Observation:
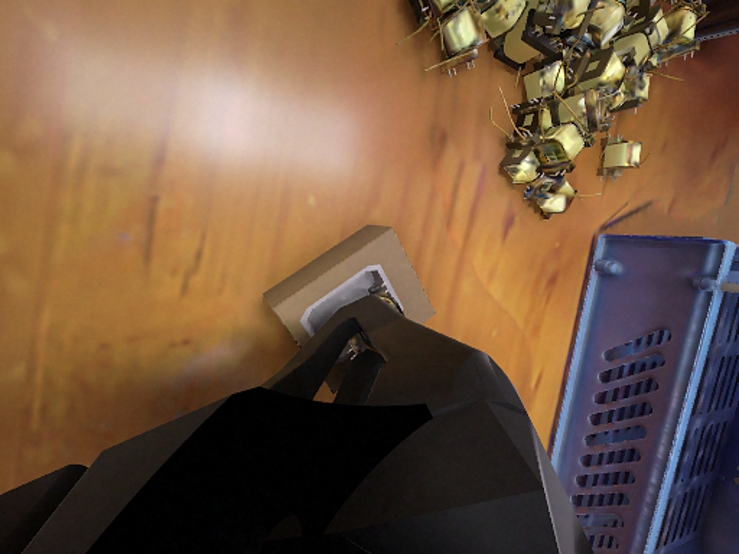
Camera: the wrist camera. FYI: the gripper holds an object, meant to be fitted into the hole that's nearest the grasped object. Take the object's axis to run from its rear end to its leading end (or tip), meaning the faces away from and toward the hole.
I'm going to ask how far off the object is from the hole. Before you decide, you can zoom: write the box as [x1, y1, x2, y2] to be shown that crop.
[310, 280, 470, 440]
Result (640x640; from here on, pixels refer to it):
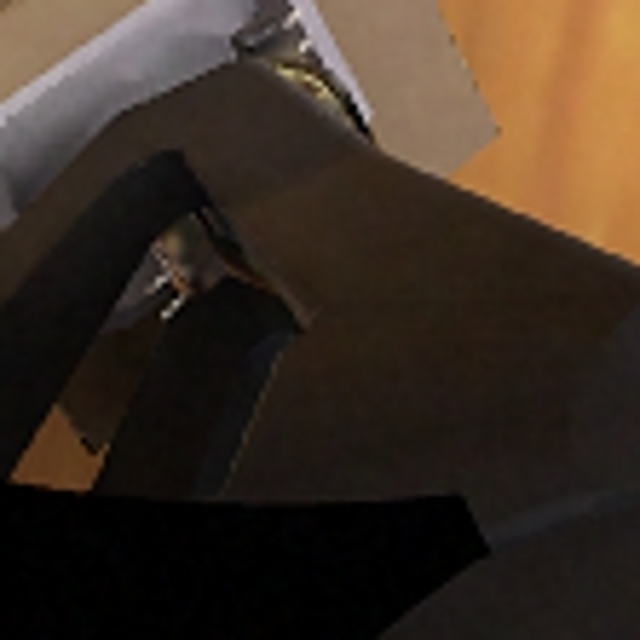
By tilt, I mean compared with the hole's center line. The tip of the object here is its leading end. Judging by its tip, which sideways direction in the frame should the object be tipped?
Right
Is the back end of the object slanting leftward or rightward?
It slants rightward.
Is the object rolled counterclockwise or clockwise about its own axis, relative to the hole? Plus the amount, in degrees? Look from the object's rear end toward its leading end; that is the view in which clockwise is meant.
Counterclockwise, 1°
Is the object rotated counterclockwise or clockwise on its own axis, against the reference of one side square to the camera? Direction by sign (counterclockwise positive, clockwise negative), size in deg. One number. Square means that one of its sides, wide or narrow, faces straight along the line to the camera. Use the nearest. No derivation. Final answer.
-35
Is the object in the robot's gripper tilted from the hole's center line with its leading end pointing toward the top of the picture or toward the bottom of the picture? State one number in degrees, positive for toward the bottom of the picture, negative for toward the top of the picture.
5
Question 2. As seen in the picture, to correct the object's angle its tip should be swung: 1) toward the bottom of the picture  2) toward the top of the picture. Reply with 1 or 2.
2
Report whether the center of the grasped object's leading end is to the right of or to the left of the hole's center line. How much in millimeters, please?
Right, 2.2 mm
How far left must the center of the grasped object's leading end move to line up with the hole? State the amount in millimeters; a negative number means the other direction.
2.2
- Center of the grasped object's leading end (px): (222, 156)
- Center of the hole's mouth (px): (178, 137)
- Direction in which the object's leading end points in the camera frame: [-0.54, -0.07, 0.84]
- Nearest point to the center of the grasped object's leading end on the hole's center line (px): (200, 152)
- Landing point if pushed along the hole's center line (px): (201, 141)
